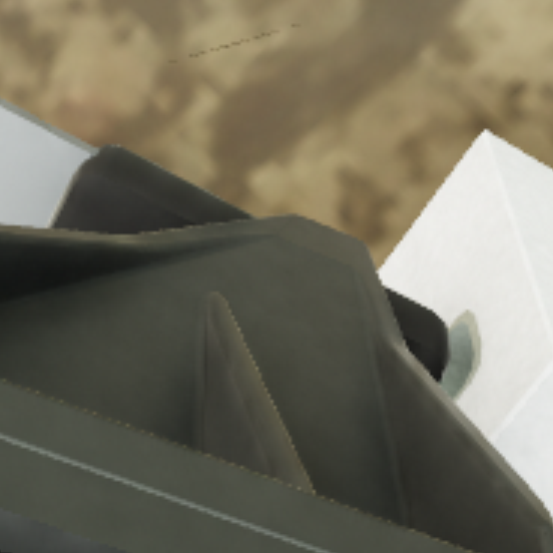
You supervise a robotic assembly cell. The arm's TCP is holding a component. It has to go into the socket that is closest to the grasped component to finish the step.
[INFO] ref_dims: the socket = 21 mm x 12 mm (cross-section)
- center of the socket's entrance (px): [428, 394]
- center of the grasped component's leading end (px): [425, 394]
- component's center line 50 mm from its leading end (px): [99, 222]
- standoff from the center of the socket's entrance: 2 mm
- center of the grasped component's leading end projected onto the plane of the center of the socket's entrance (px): [436, 400]
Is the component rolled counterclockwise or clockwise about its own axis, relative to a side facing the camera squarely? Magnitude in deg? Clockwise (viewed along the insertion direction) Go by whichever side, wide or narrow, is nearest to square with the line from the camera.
clockwise, 32.1 degrees
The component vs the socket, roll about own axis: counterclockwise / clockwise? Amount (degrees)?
clockwise, 0.6 degrees
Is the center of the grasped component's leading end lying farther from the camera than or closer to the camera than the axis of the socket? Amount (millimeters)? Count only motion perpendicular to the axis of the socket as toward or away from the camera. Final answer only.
closer, 3 mm
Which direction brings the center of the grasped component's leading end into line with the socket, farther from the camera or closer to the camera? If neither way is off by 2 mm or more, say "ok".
farther
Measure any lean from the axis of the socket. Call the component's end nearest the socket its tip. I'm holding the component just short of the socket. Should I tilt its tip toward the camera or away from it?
Away from the camera.
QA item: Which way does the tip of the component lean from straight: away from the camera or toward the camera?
The tip leans 9.4° toward the camera.
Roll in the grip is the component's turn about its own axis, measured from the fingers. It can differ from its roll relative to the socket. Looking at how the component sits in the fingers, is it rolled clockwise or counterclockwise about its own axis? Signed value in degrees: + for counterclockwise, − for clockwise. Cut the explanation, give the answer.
1.0
